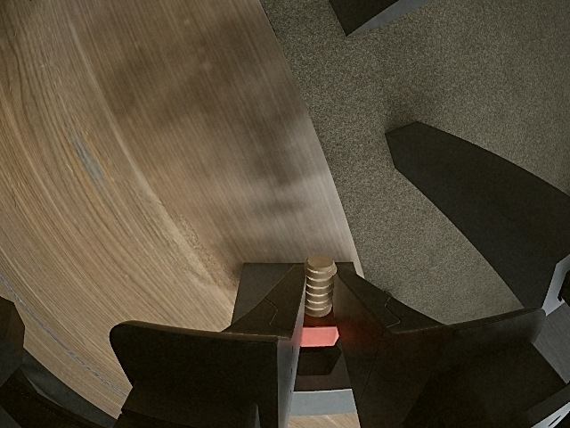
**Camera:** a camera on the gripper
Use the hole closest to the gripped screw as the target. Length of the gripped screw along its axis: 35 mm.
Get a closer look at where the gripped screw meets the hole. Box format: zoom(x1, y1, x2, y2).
zoom(230, 258, 400, 428)
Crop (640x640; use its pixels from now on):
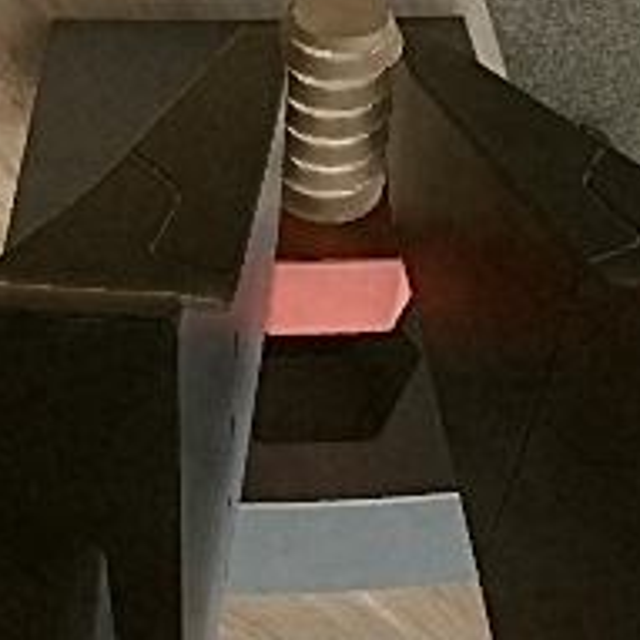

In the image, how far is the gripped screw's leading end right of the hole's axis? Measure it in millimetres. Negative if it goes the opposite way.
-0.5

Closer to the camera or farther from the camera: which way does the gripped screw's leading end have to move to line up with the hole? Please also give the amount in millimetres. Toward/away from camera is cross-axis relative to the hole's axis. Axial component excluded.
2.2 mm farther

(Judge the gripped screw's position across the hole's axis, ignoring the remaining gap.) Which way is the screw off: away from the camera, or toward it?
toward

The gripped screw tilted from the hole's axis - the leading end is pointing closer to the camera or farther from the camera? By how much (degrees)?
6° closer
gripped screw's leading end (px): [319, 260]
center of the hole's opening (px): [311, 358]
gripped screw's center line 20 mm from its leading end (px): [332, 131]
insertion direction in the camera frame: [0.01, 0.88, 0.47]
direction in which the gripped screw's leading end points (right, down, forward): [-0.01, 0.93, 0.37]
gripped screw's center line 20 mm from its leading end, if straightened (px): [331, 144]
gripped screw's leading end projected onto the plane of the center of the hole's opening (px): [306, 371]
